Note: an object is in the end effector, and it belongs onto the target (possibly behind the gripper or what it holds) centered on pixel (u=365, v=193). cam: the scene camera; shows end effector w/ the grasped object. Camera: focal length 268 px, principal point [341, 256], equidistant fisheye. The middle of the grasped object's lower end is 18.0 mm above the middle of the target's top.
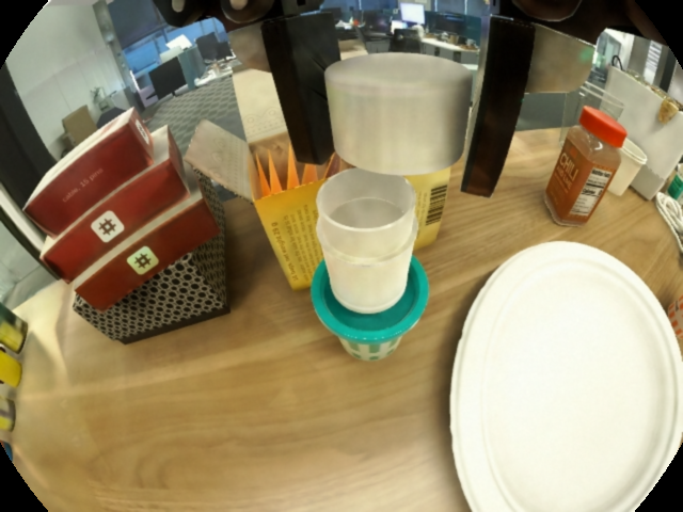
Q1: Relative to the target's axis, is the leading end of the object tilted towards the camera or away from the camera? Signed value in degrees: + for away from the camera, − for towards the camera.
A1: 0
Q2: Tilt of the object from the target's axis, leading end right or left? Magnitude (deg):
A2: 1 degree right
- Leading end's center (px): [398, 139]
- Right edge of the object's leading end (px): [462, 141]
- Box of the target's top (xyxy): [316, 165, 416, 230]
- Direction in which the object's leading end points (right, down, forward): [0.12, 0.61, 0.78]
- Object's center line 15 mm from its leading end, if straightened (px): [399, 82]
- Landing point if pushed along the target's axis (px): [397, 193]
